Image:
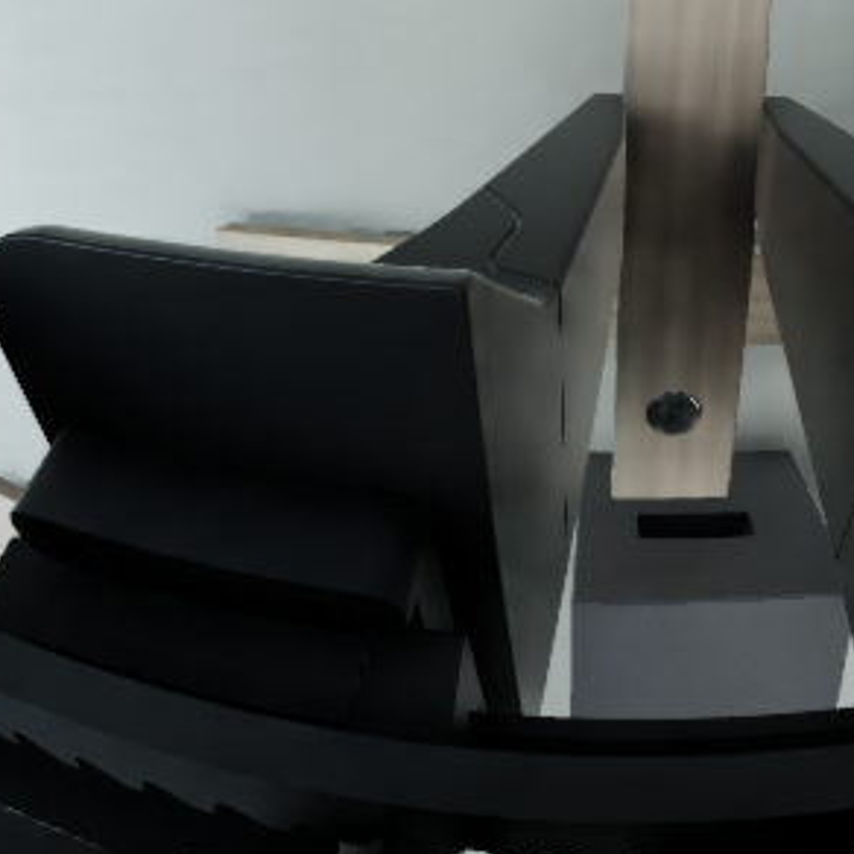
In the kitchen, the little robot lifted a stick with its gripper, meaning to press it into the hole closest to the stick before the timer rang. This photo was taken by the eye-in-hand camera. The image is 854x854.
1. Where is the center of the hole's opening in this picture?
x=695, y=525

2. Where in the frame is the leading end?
x=669, y=485

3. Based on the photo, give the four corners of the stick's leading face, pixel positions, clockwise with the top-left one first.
x=612, y=472, x=723, y=471, x=727, y=498, x=612, y=499

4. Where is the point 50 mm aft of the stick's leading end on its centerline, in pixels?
x=687, y=197

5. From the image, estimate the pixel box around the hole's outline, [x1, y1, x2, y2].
[637, 511, 755, 539]

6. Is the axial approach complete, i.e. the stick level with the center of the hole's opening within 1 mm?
no

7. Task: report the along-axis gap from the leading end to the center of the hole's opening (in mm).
13 mm

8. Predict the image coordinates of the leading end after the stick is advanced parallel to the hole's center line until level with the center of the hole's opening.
x=665, y=550

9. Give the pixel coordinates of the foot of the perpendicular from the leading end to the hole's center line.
x=699, y=462

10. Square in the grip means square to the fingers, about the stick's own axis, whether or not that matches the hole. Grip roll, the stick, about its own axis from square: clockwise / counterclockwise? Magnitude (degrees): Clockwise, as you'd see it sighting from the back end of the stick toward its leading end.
0°

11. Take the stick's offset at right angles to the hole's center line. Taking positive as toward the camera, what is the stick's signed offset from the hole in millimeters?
+8 mm

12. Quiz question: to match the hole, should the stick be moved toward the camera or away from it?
Away from it

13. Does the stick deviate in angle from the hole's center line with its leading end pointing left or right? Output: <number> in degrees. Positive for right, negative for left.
-1

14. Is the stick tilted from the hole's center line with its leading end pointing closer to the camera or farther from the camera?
farther

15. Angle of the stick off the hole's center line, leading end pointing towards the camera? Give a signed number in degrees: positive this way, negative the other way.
-13

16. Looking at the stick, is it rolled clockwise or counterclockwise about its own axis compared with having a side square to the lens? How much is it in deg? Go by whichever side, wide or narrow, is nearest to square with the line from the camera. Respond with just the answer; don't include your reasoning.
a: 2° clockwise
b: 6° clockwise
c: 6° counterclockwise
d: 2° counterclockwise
c
